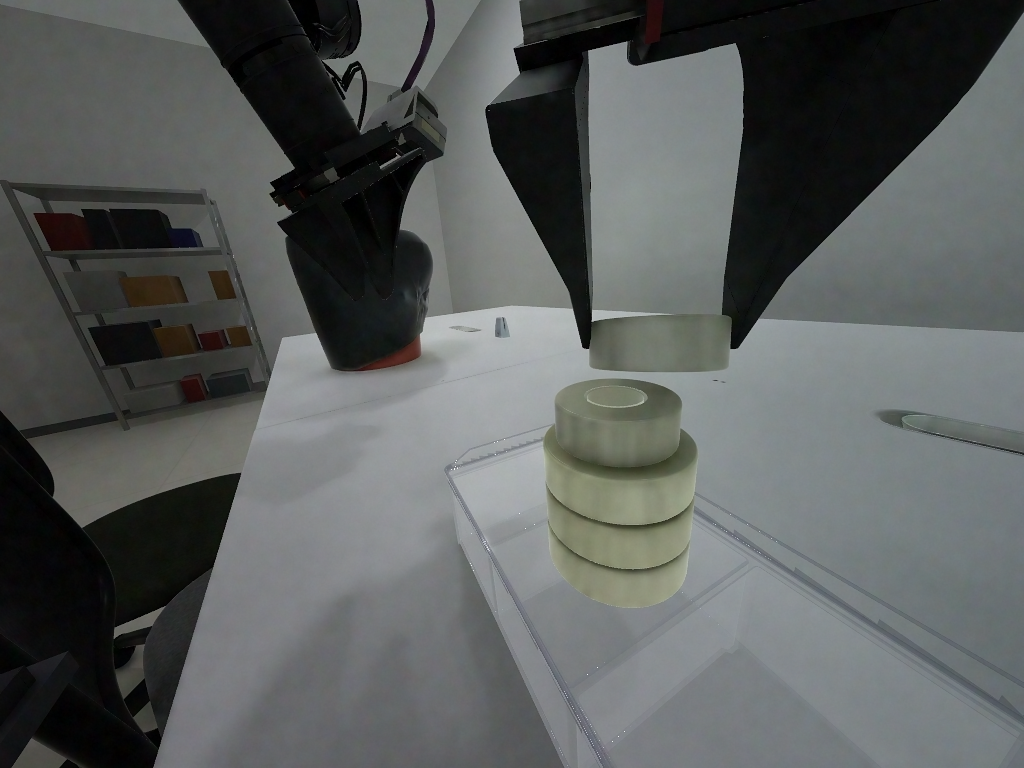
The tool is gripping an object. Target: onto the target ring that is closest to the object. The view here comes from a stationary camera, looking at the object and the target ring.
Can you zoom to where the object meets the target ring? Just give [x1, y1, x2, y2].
[450, 200, 770, 520]
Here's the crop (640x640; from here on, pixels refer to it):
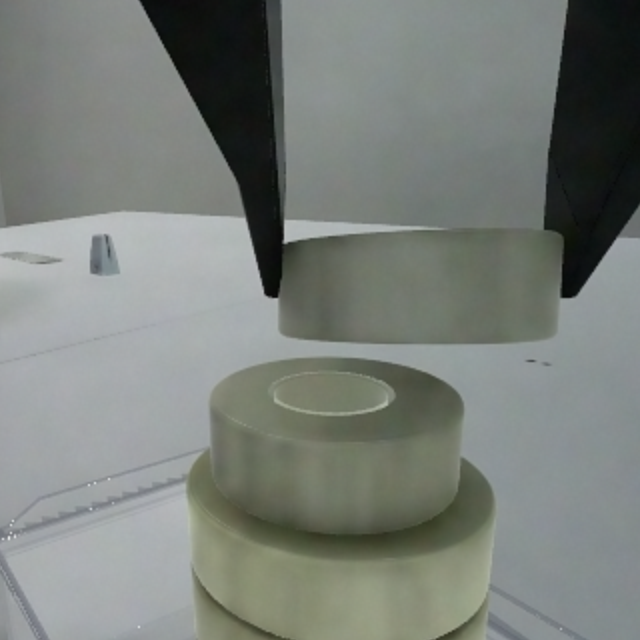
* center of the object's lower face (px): (407, 336)
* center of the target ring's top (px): (329, 391)
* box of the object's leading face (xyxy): [278, 329, 557, 346]
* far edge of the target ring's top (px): (336, 354)
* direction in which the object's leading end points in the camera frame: [0.01, 0.99, 0.11]
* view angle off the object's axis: 86 degrees
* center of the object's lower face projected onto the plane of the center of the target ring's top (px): (404, 388)
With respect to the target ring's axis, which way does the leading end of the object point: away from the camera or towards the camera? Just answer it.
towards
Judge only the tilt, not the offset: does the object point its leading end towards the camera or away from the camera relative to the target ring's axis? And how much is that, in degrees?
towards, 12 degrees
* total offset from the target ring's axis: 14.0 mm
